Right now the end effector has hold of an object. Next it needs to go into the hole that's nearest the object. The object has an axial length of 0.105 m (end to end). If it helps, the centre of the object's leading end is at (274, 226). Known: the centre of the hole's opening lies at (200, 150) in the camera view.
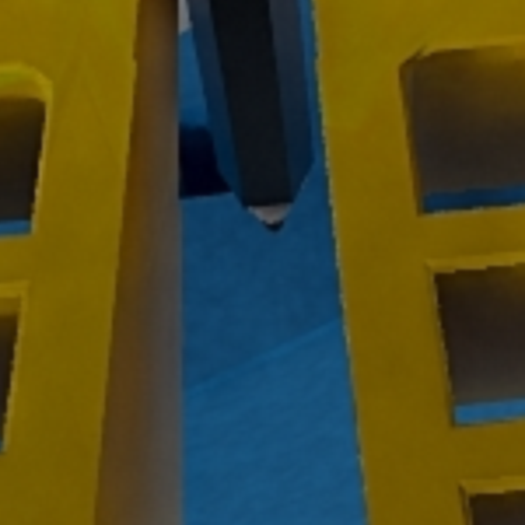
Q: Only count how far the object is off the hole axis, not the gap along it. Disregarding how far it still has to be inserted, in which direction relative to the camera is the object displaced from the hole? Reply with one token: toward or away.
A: toward

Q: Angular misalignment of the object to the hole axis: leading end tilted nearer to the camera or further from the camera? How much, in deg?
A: 7.5° further

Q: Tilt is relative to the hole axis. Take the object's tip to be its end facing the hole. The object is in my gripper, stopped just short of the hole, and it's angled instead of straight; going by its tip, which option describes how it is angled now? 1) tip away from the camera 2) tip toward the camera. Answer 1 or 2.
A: 1

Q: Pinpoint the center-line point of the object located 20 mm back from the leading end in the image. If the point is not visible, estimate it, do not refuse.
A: (261, 130)

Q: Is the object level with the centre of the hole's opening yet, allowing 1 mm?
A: No

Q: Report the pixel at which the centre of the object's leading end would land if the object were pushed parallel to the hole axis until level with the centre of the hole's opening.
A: (278, 256)

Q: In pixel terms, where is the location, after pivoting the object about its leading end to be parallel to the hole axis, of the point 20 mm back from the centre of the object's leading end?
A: (260, 98)
